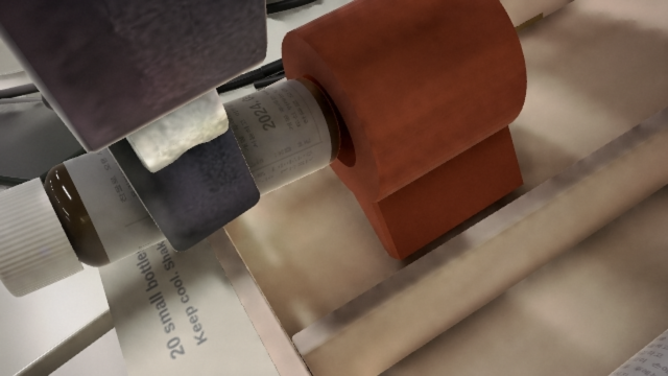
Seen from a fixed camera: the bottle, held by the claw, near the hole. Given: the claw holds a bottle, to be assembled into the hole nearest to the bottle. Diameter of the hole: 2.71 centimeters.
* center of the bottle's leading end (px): (317, 119)
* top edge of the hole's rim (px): (303, 75)
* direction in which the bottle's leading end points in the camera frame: [0.82, -0.39, 0.41]
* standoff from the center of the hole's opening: 0.25 cm
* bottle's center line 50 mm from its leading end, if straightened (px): (138, 215)
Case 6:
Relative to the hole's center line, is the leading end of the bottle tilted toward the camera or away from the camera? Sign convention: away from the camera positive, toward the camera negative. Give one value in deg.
+10.8
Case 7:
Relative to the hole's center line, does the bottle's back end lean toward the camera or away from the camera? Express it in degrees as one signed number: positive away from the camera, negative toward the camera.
-10.8
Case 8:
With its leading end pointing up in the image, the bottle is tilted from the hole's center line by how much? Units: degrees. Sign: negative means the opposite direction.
-5.2
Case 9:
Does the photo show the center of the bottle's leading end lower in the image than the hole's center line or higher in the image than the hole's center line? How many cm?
higher, 0.17 cm
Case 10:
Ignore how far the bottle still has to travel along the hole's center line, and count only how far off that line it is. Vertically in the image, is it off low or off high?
High
